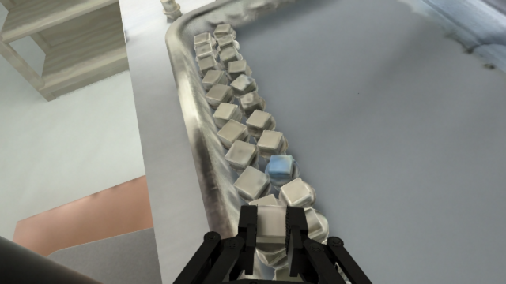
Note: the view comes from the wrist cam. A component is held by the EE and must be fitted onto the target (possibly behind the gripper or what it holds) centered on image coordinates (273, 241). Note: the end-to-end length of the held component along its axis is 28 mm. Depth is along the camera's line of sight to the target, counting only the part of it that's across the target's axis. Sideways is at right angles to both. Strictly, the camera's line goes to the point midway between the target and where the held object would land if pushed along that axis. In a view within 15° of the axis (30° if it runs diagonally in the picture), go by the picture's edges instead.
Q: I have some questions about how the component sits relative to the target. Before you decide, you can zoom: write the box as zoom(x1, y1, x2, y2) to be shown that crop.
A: zoom(230, 184, 330, 284)
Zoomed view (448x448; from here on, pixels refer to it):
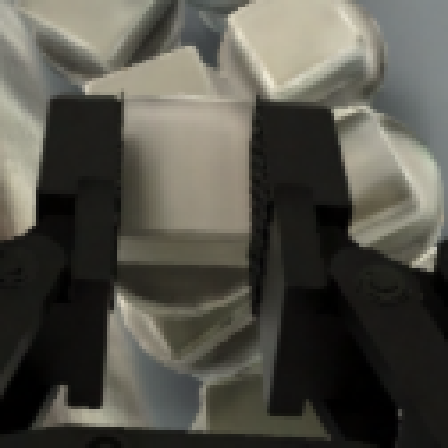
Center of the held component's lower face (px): (173, 248)
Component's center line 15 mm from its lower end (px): (178, 205)
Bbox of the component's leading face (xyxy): [99, 178, 246, 322]
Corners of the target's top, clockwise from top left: (93, 243), (212, 161), (297, 273), (172, 363)
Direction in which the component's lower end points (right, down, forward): [-0.01, 0.60, 0.80]
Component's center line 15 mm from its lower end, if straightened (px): (151, 203)
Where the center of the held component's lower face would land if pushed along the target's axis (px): (192, 287)
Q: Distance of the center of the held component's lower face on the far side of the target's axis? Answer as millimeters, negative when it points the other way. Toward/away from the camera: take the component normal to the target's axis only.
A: -3.9
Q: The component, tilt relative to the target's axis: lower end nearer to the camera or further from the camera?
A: Further
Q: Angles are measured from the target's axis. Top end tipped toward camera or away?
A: toward
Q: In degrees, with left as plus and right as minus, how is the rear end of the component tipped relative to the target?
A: -11°
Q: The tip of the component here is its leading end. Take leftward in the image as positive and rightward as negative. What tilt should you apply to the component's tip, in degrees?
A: -11°
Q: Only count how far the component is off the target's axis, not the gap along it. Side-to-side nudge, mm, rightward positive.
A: 1.9 mm
